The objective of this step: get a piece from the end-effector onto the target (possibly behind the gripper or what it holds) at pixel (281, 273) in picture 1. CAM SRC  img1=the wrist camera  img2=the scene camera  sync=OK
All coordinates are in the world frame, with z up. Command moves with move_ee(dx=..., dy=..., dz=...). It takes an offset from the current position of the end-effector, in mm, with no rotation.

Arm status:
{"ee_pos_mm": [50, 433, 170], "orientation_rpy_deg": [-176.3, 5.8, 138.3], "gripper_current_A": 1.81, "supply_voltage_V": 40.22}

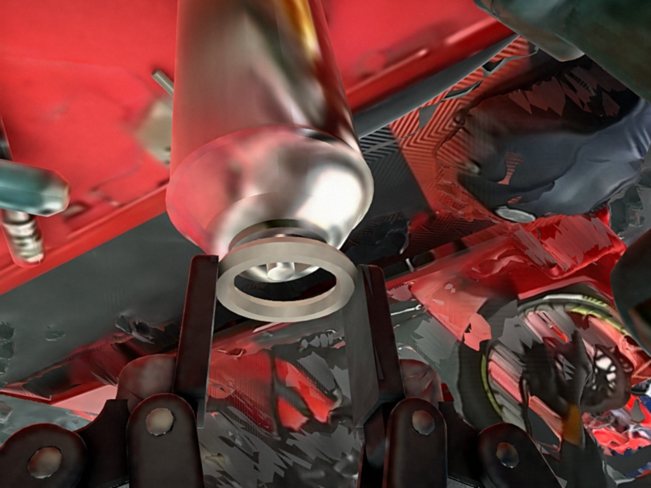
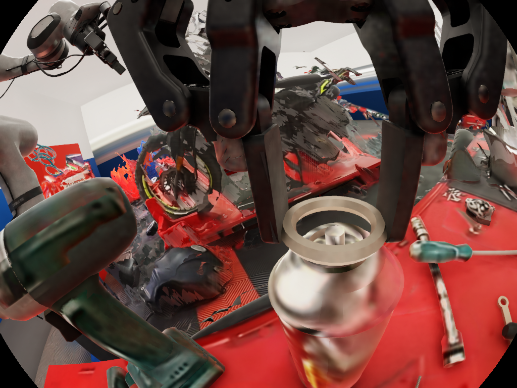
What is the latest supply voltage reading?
40.22 V

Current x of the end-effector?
50

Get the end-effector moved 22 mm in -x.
move_ee(dx=-22, dy=0, dz=0)
